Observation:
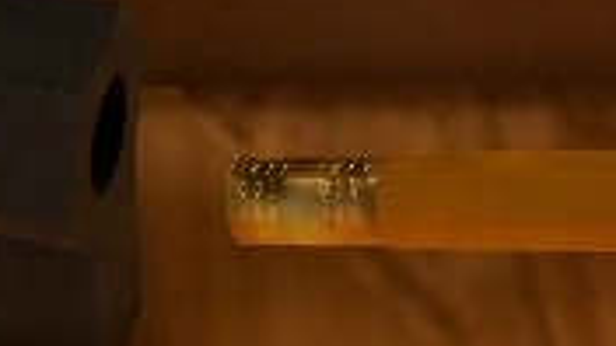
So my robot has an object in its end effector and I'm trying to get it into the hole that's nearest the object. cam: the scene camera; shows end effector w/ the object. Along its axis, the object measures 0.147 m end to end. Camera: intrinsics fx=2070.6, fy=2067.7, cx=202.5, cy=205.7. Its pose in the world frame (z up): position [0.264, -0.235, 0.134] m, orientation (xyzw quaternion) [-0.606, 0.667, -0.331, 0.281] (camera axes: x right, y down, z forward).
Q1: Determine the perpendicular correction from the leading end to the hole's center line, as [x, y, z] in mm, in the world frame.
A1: [0.2, -0.1, 4.3]

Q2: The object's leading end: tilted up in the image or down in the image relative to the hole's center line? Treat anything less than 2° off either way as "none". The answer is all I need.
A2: down

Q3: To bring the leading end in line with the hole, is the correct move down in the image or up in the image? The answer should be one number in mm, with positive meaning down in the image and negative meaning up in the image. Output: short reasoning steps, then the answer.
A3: Leading end at (243, 199), hole at (109, 132)
Gap along the axis ≈ 11.9 mm
Pushed straight in, it lands at (108, 174)
Its miss has a component of 40.5 px down in the image
Scale that way ≈ 11.79 px/mm
Offset = 40.5 / 11.79 = 3.4 mm
So: -3.4

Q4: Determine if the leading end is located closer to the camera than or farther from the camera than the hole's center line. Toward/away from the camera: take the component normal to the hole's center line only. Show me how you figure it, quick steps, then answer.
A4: Leading end at (243, 199), hole at (109, 132)
Gap along the axis ≈ 11.9 mm
Pushed straight in, it lands at (108, 174)
Its miss has a component of 7.1 px farther from the camera
Scale that way ≈ 2.84 px/mm
Offset = 7.1 / 2.84 = 2.5 mm
So: farther

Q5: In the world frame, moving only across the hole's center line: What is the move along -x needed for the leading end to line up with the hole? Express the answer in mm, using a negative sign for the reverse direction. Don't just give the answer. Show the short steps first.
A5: Move down in the image ≈ -3.4 mm, along [-0.58, 0.23, -0.78]
Move farther from the camera ≈ -2.5 mm, along [0.73, -0.29, -0.62]
x: -3.4 × -0.58 + -2.5 × 0.73 = 0.1 mm
So: -0.1

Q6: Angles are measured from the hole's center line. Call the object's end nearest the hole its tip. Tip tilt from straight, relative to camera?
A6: 16° away from the camera.

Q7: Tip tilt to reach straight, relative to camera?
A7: 16° toward the camera.
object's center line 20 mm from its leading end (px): (469, 198)
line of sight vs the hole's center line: 76°
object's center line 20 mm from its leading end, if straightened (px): (478, 244)
